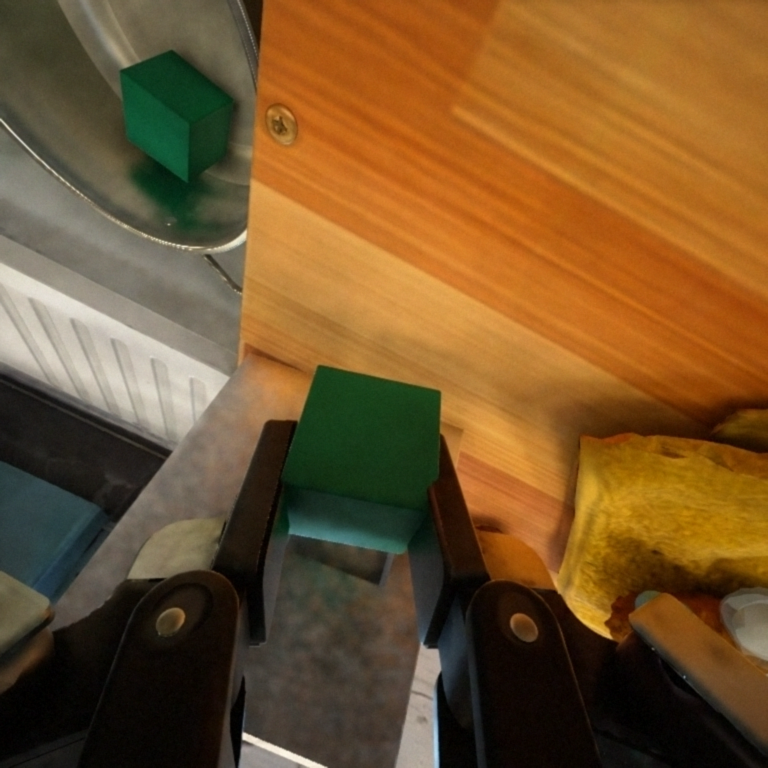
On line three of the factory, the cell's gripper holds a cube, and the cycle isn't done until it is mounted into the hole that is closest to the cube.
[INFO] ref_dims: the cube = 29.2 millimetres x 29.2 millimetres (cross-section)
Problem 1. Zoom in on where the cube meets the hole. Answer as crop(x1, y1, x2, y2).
crop(170, 380, 470, 680)
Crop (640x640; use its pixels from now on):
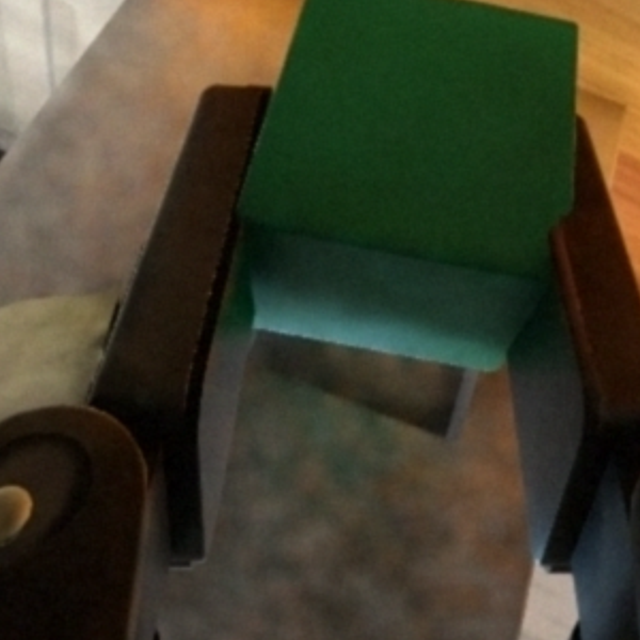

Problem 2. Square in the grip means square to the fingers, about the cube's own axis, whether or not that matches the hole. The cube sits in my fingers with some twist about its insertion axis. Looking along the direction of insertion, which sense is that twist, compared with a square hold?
Clockwise

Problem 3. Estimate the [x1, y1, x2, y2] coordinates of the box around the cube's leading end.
[241, 105, 517, 374]

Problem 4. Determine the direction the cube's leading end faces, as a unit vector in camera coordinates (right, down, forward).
[-0.18, 0.61, 0.77]

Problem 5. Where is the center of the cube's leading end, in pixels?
(393, 228)

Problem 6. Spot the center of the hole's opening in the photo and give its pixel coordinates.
(385, 281)

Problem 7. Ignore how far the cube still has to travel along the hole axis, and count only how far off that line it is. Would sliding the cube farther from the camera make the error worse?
Yes

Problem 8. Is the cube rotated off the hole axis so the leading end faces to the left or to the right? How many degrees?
left, 1°

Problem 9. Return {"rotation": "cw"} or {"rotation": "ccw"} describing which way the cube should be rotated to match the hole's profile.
{"rotation": "cw"}

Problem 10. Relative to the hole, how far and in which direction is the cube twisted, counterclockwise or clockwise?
It's twisted 10° counterclockwise.

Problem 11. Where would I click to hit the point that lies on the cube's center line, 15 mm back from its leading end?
(409, 173)

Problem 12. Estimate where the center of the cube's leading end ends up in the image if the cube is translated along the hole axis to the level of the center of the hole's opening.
(383, 263)

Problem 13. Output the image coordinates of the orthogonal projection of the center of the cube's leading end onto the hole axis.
(394, 247)

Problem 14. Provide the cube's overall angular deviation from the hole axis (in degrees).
1°
